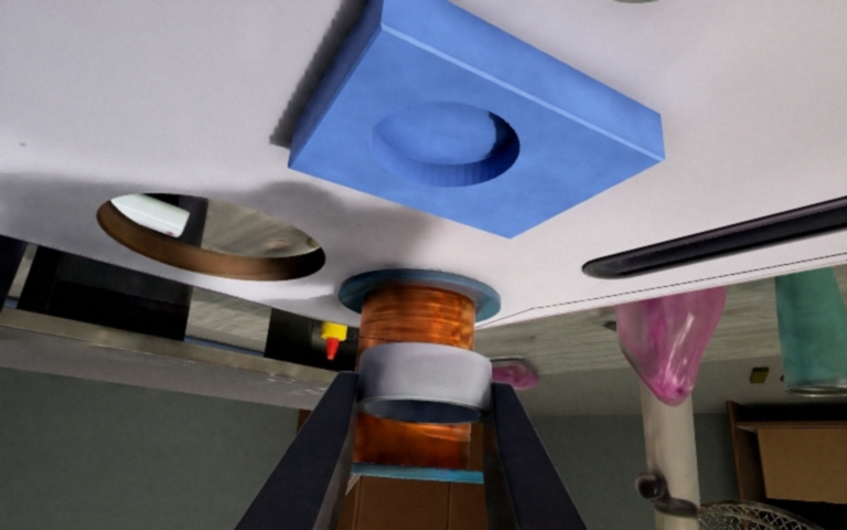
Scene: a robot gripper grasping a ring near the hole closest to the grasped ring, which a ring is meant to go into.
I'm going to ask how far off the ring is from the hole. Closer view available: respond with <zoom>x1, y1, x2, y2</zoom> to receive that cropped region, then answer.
<zoom>320, 10, 750, 440</zoom>
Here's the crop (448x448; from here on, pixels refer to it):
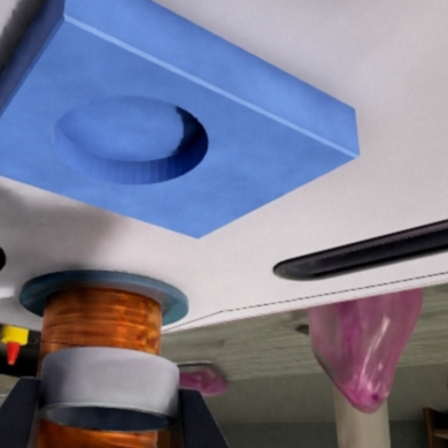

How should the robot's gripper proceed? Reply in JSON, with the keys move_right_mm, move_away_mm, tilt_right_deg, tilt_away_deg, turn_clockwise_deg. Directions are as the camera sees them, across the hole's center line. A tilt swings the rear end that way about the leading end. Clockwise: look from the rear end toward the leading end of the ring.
{"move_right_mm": 0.9, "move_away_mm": -15.2, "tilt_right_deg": 0, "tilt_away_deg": 5, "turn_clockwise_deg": 0}

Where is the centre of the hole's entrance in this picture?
(129, 145)

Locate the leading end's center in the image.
(110, 367)

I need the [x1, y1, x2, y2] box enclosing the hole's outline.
[51, 95, 208, 184]

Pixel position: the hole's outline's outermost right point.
(207, 150)

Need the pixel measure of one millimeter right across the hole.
5.0

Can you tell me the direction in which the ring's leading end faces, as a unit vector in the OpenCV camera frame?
[0.07, -0.90, 0.44]

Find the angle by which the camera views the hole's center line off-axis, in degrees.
57 degrees

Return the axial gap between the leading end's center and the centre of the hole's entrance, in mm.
41.6 mm

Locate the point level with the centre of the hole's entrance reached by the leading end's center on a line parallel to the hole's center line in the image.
(122, 183)

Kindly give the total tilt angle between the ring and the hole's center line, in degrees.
5 degrees
